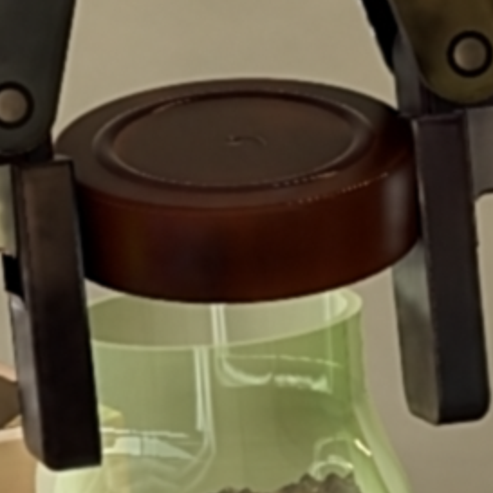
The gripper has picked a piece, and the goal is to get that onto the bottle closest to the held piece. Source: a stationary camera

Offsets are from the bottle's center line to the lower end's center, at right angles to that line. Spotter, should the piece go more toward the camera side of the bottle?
No
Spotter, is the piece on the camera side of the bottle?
Yes
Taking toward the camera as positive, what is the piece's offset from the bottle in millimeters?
7.1 mm
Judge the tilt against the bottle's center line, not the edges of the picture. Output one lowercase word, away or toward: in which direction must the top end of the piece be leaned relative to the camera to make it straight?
away
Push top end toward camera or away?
away
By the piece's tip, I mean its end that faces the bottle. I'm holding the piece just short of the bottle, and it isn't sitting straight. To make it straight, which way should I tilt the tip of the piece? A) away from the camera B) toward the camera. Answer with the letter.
B
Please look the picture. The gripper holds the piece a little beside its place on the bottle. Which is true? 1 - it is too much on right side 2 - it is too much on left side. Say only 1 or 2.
1
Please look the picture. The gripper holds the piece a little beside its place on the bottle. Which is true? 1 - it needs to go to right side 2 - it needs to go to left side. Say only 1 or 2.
2
